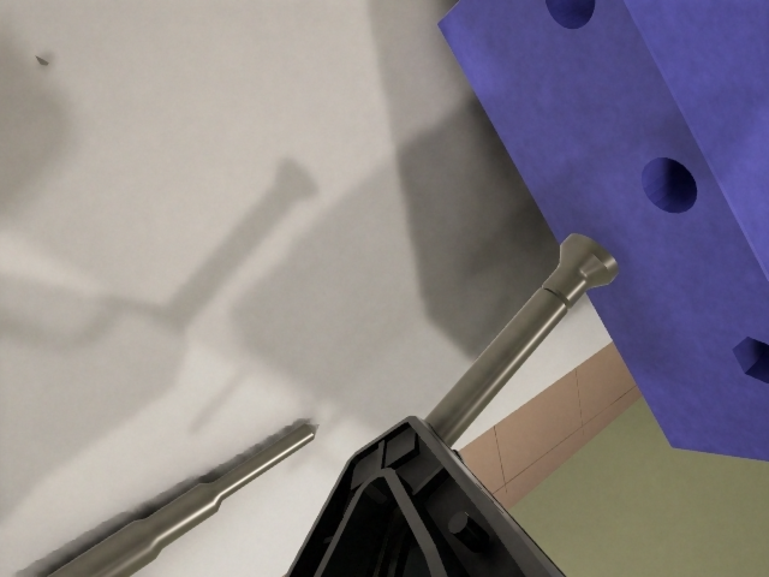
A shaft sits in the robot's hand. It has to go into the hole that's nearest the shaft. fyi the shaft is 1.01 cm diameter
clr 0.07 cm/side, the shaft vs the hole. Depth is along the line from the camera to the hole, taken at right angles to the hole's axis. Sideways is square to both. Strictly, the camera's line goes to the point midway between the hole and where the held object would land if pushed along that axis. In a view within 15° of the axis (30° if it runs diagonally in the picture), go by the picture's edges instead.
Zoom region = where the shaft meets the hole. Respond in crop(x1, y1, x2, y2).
crop(369, 110, 769, 510)
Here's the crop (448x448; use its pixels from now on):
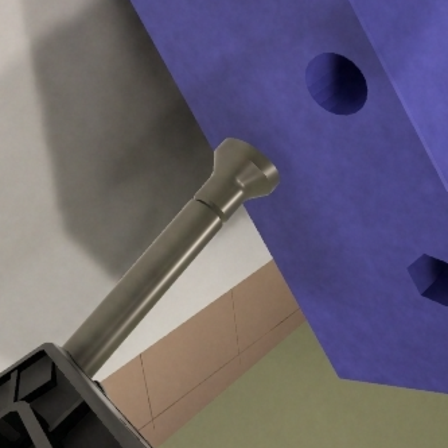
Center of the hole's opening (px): [335, 84]
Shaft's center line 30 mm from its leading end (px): [121, 310]
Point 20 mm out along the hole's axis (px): [257, 142]
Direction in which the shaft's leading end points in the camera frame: [0.67, -0.72, 0.16]
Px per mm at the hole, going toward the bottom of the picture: 6.1
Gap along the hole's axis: 25.3 mm
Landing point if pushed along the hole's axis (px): [353, 83]
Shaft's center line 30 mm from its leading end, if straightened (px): [106, 270]
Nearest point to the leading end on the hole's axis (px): [235, 159]

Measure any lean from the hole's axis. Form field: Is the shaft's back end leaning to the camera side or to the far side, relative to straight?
The back end leans 15° to the far side.

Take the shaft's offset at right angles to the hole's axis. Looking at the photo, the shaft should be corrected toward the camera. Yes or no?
No

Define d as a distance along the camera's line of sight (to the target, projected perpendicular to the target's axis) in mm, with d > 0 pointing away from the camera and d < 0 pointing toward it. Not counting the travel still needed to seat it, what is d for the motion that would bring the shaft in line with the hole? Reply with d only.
3.0
